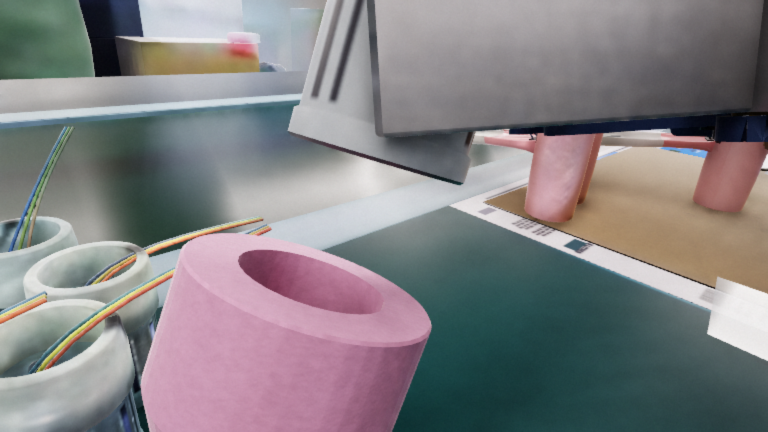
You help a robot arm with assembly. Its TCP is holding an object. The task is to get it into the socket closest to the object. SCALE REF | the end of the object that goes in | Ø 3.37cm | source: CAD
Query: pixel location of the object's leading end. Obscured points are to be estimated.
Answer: (376, 160)
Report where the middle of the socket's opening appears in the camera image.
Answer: (314, 278)
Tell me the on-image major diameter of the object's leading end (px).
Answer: 183 px
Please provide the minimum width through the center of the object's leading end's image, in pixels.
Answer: 3 px
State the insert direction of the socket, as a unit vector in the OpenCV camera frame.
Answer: [-0.34, 0.93, 0.11]
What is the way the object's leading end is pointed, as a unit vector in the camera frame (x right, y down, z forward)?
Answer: [-0.28, 0.95, 0.13]
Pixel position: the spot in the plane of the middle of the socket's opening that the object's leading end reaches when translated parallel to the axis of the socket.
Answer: (324, 305)
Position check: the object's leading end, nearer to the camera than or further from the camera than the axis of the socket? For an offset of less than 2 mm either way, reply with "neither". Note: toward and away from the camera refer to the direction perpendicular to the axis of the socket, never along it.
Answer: nearer
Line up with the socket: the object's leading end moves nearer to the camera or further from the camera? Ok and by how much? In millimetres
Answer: further, 15 mm
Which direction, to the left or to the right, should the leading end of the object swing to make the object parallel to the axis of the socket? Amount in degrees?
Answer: left, 3°
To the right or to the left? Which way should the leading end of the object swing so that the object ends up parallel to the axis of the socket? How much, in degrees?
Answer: left, 3°
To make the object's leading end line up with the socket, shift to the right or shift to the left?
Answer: left
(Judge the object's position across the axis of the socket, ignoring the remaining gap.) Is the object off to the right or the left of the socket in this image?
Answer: The right
